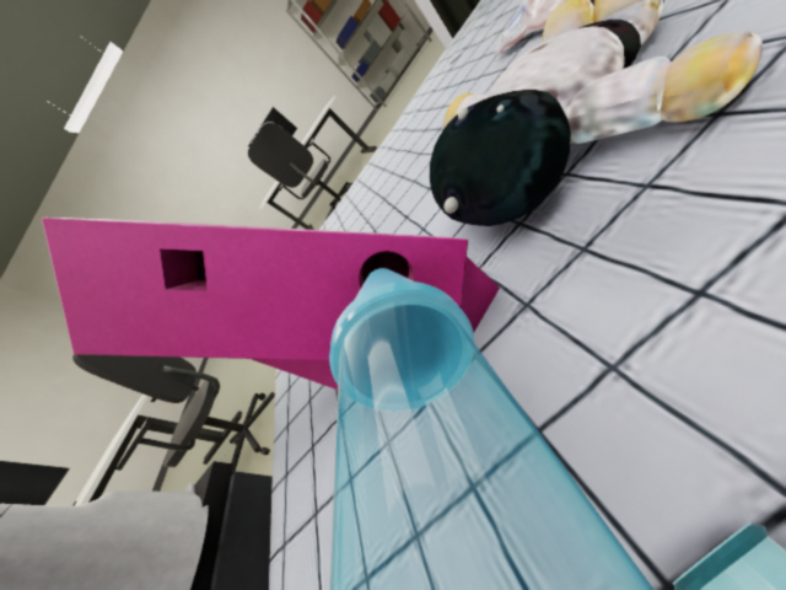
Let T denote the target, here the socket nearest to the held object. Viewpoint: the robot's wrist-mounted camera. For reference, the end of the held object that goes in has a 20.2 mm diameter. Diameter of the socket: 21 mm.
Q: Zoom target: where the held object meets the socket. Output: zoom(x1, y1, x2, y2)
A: zoom(280, 200, 490, 410)
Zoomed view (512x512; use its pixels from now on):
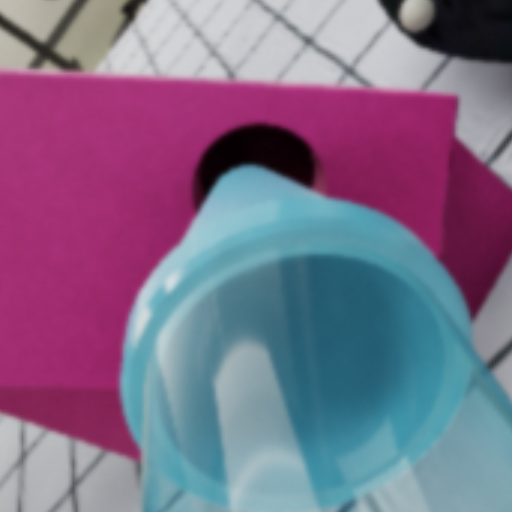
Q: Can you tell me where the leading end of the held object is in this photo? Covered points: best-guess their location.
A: (248, 199)
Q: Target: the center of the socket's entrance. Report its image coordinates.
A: (259, 191)
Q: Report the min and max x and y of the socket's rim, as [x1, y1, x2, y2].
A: [192, 123, 327, 256]
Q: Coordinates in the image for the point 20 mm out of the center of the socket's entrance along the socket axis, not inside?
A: (263, 220)
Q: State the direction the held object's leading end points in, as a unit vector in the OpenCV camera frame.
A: [-0.15, -0.41, 0.90]
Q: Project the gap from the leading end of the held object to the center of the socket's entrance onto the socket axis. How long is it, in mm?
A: Can't tell exactly when looking along the axis: about 0 to 8 mm. A look from the side would help.
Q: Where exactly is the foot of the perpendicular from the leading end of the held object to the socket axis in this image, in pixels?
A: (260, 193)
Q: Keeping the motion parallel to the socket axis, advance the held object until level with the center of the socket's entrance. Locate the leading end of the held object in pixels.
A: (248, 197)
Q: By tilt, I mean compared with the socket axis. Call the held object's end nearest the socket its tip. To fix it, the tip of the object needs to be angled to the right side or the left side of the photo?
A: It needs to be angled to the right side.
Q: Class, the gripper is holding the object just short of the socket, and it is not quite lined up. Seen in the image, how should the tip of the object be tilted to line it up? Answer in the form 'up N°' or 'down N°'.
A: down 10.7°
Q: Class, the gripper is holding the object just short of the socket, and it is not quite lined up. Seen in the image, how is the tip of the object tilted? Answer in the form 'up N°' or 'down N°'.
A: up 10.7°
